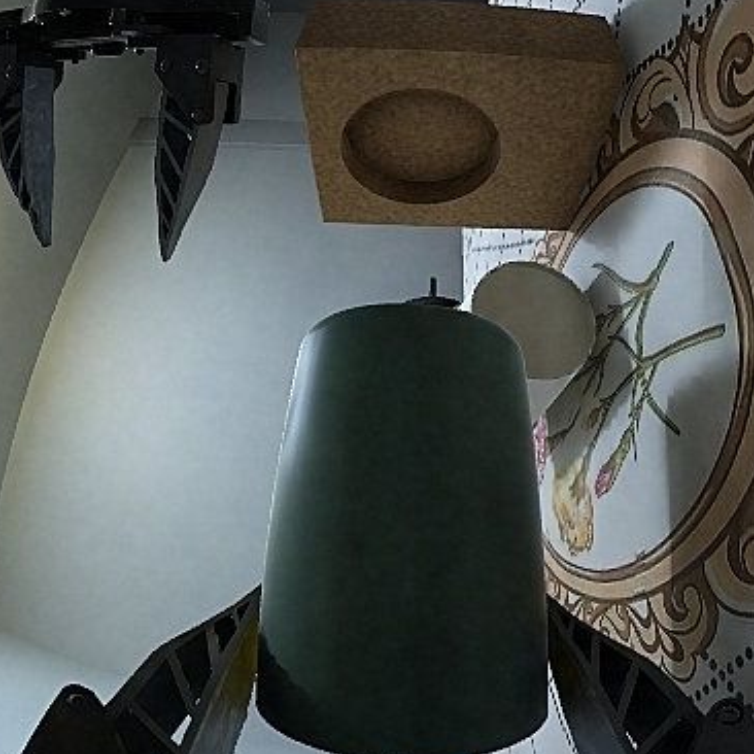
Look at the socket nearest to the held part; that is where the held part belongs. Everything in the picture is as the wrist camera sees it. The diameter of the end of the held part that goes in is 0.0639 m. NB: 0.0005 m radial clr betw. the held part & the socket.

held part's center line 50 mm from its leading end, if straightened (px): (408, 512)

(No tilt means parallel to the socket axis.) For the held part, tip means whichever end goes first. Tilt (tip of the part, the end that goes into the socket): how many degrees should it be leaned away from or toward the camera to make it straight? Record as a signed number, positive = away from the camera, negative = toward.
5°

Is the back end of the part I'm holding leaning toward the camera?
No.
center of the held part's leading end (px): (412, 338)
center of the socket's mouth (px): (420, 152)
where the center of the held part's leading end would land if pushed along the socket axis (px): (419, 134)

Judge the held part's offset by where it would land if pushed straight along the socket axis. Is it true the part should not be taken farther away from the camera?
No

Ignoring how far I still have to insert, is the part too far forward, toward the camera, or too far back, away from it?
It's too far forward.
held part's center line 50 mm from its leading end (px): (406, 513)
